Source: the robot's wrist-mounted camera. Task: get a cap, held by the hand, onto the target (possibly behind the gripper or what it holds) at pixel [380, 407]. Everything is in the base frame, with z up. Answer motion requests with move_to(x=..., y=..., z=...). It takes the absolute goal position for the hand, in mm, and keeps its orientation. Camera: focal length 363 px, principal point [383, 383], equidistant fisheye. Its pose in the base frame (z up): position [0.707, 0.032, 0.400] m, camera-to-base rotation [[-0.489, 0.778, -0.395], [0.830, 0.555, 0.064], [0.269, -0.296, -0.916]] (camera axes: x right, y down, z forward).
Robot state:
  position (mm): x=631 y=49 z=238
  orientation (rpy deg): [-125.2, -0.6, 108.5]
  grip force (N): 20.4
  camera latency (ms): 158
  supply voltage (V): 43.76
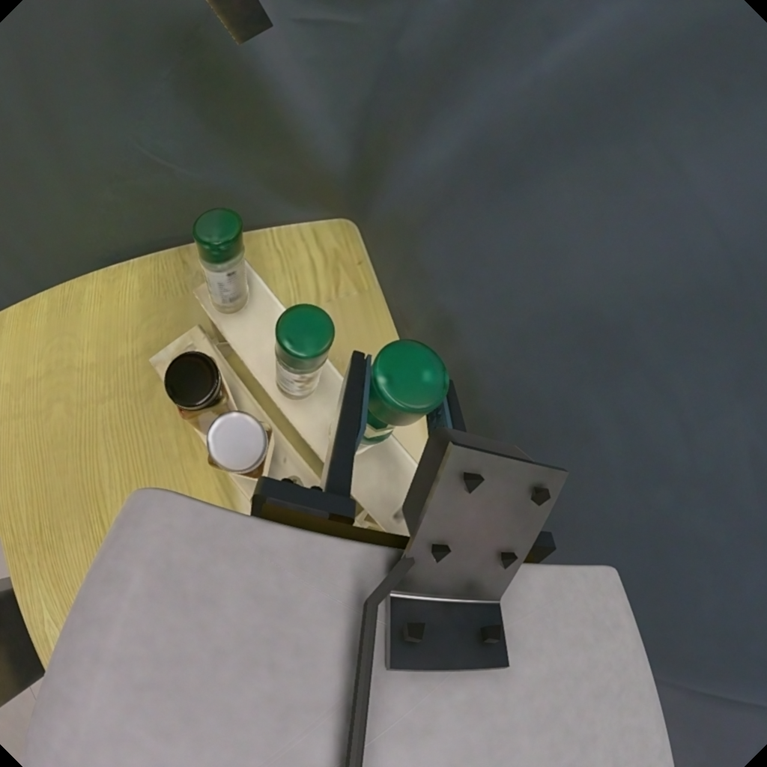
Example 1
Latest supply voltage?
43.76 V

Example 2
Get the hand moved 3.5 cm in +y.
move_to(x=631, y=84, z=238)

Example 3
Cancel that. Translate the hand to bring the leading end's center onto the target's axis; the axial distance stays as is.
move_to(x=631, y=49, z=238)
